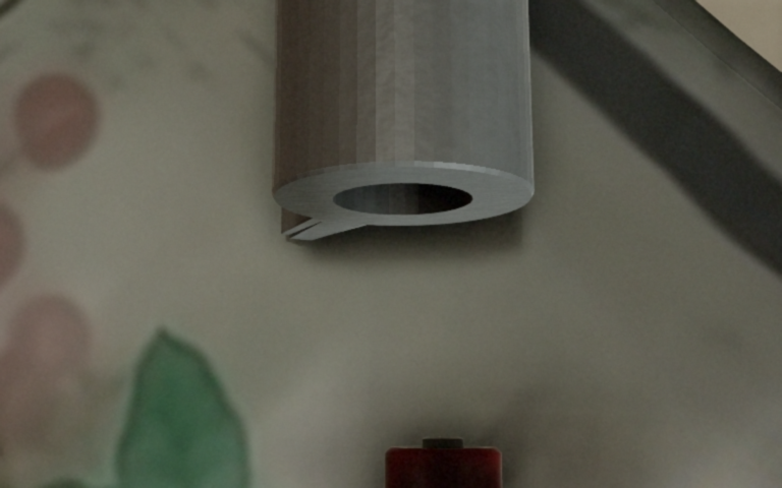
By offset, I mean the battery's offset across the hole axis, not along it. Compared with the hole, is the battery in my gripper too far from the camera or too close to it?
It's too close to the camera.
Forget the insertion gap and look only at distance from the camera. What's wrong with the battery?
Too close to the camera.
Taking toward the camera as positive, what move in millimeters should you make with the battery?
-1.7 mm
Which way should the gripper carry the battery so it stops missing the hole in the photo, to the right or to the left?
It should carry it to the left.
